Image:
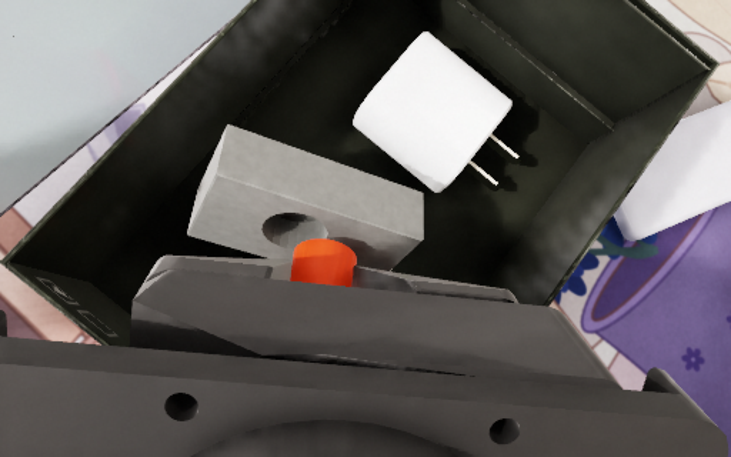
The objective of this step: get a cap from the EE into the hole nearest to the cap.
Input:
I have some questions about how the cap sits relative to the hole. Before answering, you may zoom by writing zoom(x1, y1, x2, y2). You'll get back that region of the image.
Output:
zoom(180, 140, 430, 390)
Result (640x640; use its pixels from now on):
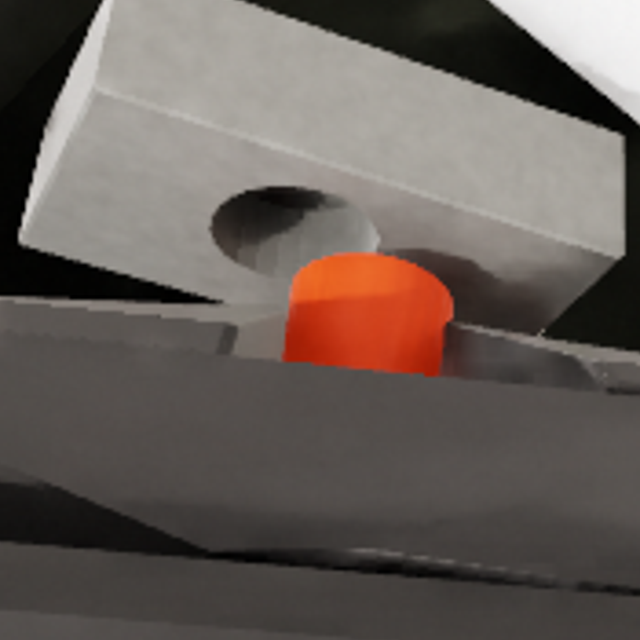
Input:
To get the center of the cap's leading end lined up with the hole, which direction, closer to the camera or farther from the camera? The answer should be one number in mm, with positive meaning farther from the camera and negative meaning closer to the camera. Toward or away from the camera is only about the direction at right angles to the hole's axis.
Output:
-2.7
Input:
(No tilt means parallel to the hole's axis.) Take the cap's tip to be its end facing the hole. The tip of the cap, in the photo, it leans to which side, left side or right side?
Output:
right
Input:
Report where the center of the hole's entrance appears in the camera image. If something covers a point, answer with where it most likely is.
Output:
(294,235)
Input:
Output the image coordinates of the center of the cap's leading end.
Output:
(372,299)
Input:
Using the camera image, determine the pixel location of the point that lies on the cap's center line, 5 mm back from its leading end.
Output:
(366,336)
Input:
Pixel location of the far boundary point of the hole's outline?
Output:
(290,280)
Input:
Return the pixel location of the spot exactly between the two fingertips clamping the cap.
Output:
(358,369)
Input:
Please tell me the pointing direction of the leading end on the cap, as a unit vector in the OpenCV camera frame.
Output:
[0.10, -0.81, 0.57]
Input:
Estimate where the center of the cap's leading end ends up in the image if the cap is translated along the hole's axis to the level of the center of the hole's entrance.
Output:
(376,257)
